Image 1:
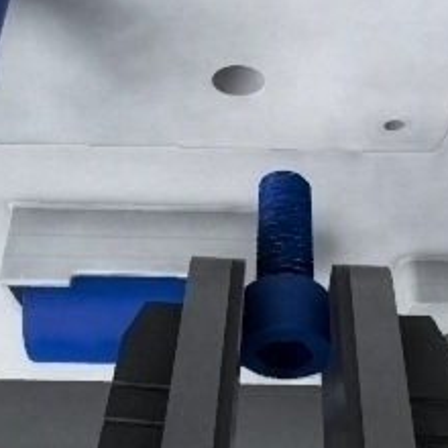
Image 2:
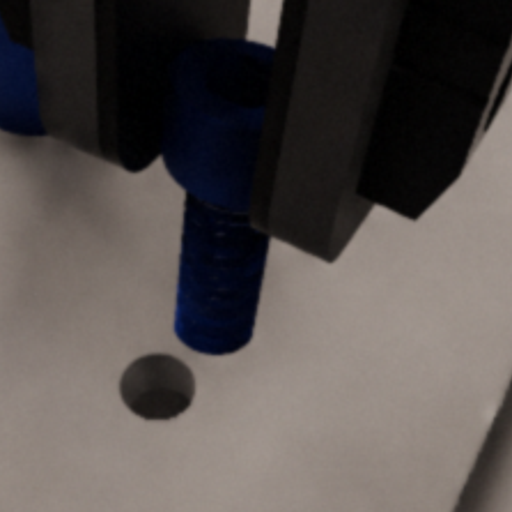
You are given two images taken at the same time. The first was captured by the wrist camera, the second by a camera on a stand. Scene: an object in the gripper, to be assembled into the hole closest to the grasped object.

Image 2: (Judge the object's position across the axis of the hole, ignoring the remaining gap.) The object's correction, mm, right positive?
-6.5 mm
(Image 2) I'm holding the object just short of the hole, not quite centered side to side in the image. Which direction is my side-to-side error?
Rightward.
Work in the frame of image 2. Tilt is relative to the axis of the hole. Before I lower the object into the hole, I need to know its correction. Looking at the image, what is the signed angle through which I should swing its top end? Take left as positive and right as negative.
6°
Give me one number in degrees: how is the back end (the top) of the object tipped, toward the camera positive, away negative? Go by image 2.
-13°
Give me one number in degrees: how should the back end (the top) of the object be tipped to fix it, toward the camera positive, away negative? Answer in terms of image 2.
+13°
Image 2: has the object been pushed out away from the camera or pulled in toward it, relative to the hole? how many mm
pulled in toward the camera, 3.8 mm
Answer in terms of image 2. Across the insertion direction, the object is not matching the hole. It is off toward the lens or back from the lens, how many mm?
Toward the lens, 3.8 mm.
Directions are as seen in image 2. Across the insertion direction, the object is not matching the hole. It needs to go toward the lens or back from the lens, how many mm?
Back from the lens, 3.8 mm.
